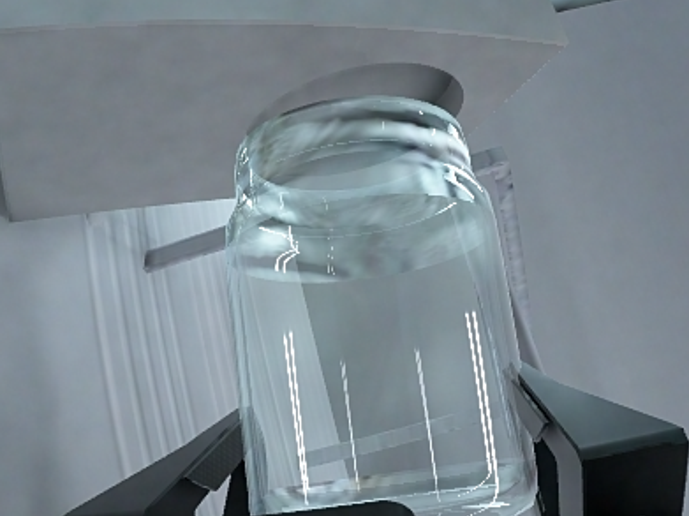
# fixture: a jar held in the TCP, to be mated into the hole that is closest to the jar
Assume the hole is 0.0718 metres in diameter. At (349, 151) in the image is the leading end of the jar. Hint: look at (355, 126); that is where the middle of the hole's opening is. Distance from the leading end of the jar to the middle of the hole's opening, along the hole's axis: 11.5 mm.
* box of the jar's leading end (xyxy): [235, 94, 462, 194]
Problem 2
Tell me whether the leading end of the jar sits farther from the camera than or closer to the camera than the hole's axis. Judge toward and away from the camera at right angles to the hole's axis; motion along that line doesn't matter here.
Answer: closer
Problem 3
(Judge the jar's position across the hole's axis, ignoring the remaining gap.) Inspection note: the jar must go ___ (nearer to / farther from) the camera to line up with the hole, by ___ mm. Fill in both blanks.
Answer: Farther from, 7.9 mm
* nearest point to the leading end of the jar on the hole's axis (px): (364, 158)
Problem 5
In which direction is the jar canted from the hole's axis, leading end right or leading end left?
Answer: right
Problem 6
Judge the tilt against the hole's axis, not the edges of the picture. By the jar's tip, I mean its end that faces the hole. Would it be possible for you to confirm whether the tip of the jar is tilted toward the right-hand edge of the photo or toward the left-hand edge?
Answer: It is tilted toward the right-hand edge.
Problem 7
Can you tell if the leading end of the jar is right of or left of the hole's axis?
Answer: left
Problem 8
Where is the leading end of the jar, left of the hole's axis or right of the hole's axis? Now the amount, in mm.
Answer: left, 3.7 mm
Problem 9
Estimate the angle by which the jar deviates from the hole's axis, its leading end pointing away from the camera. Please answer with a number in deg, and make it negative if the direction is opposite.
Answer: 1
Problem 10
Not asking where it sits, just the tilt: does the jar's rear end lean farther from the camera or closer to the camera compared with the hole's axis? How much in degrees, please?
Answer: closer, 1°
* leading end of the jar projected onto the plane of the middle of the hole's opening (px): (340, 118)
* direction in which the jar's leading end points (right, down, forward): [-0.13, -0.97, 0.21]
